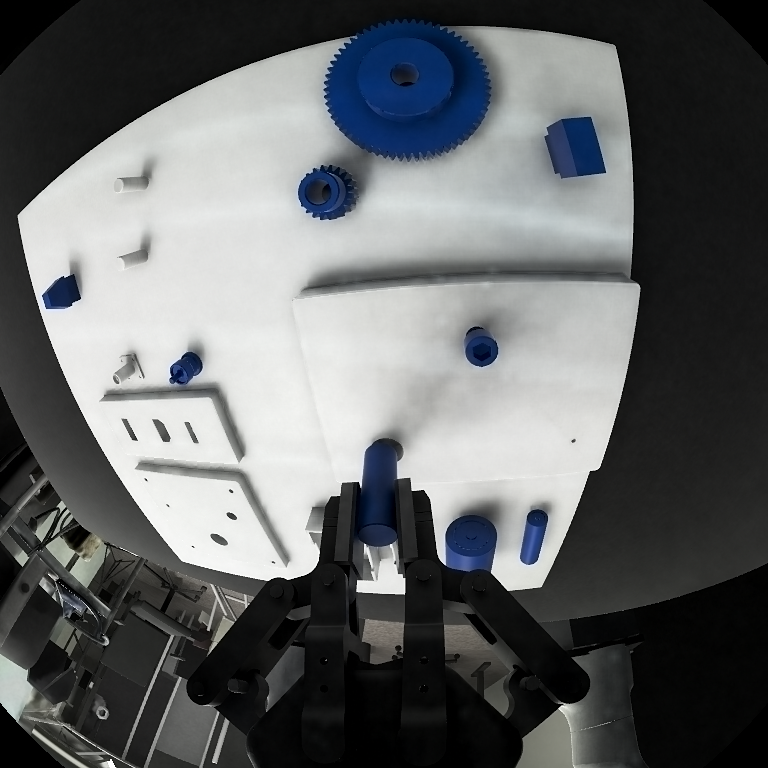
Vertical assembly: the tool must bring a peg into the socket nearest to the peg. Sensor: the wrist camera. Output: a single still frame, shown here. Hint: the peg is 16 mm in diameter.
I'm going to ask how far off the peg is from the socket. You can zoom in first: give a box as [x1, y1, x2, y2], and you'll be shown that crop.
[320, 400, 490, 570]
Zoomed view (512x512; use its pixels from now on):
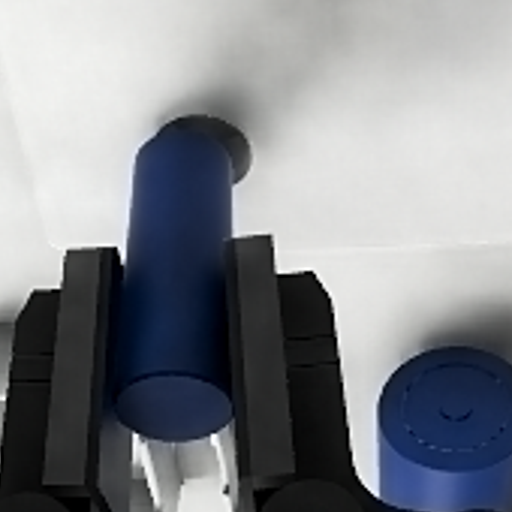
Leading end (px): (183, 166)
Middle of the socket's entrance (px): (201, 155)
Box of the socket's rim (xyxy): [151, 115, 252, 192]
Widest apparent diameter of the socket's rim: 101 px
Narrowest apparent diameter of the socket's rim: 75 px
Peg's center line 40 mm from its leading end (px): (175, 357)
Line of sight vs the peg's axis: 41°
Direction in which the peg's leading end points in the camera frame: [0.02, -0.48, 0.87]
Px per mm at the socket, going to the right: 6.0
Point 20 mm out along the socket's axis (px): (188, 240)

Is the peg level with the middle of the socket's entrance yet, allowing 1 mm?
No
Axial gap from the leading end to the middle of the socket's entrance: 3.9 mm
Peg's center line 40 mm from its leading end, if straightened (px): (148, 357)
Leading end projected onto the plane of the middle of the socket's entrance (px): (185, 150)

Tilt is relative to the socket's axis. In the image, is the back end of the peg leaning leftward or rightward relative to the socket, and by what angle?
Rightward, 5°

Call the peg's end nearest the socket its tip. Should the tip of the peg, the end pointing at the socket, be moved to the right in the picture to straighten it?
Yes

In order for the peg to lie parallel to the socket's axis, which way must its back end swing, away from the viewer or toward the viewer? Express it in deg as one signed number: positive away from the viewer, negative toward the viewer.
1

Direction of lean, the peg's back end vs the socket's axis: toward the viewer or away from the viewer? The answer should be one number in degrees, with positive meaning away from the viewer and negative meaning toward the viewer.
-1
